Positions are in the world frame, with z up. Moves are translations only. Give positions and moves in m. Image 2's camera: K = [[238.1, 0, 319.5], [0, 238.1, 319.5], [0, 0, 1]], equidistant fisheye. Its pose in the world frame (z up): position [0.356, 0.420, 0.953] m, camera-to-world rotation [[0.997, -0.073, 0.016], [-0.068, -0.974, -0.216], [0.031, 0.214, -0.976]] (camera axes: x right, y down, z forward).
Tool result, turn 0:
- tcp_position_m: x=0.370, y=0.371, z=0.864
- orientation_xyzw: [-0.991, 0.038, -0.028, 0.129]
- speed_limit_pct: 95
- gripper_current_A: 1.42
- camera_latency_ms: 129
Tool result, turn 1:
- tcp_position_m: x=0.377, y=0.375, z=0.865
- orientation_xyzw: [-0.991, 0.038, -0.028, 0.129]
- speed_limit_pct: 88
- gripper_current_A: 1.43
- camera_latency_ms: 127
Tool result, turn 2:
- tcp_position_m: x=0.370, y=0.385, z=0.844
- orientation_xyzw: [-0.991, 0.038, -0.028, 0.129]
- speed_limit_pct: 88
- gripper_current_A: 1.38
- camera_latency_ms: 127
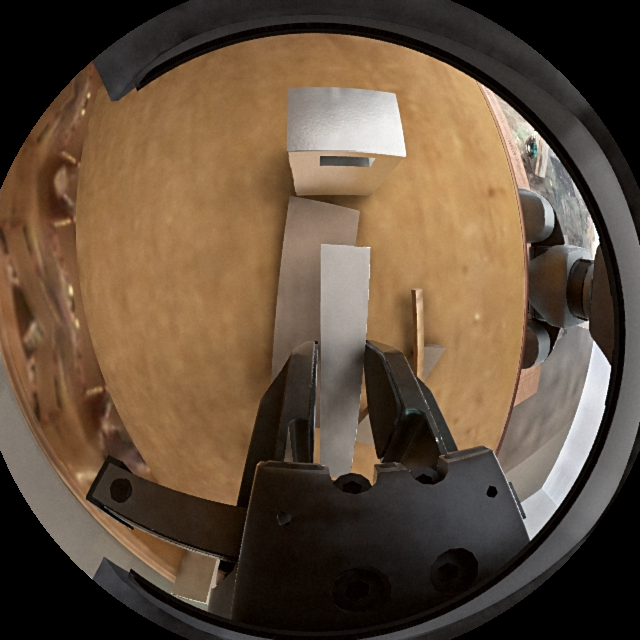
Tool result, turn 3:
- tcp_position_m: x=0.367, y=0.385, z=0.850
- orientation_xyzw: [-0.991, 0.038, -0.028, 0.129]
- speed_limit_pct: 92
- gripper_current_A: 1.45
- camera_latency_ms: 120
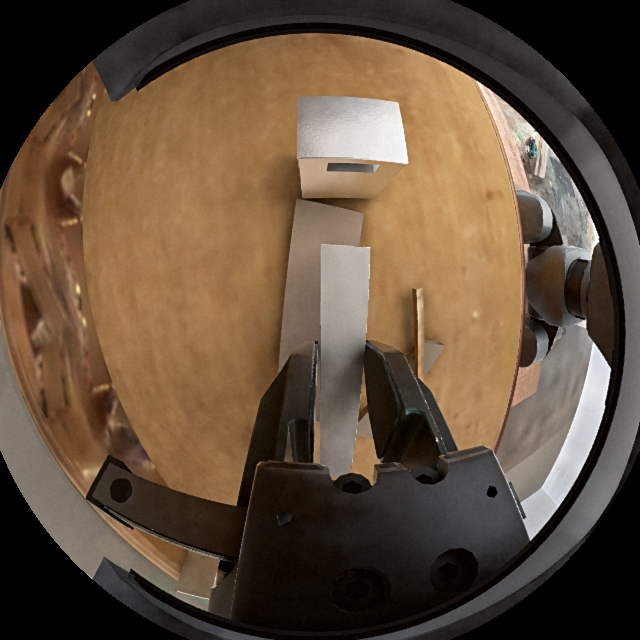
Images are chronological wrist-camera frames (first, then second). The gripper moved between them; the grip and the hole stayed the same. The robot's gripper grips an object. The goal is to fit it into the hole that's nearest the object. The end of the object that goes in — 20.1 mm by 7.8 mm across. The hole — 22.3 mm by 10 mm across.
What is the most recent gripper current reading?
1.45 A
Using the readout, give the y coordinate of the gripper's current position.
0.385 m
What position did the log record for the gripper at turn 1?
x=0.377, y=0.375, z=0.865
